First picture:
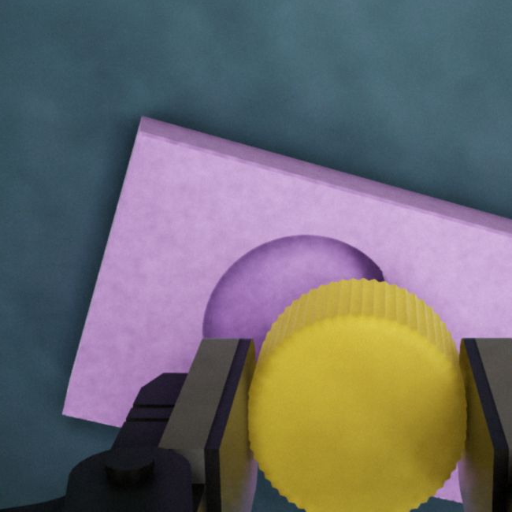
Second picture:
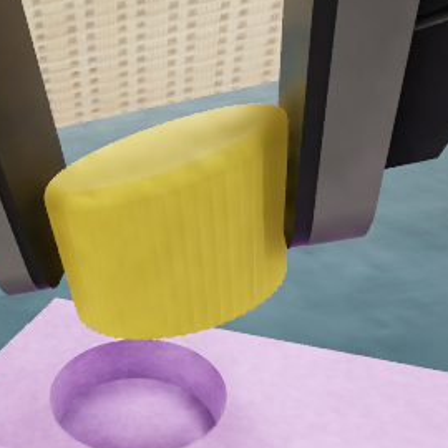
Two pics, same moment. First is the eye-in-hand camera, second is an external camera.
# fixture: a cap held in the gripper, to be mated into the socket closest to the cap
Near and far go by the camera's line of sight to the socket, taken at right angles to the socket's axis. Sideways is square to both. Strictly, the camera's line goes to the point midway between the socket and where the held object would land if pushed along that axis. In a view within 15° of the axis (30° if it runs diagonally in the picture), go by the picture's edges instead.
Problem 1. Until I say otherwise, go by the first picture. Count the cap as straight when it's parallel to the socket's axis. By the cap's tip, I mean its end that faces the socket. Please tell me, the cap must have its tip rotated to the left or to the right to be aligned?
To the left.
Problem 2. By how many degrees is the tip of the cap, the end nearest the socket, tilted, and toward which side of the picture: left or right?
9.0° to the right
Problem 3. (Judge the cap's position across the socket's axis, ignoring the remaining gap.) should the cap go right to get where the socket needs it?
no
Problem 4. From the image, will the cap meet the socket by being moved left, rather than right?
Yes
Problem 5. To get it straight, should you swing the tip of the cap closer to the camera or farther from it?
closer
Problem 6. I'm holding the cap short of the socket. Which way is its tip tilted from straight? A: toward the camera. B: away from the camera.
B
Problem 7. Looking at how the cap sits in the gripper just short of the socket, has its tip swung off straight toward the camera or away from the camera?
Its tip has swung 5.5° away from the camera.
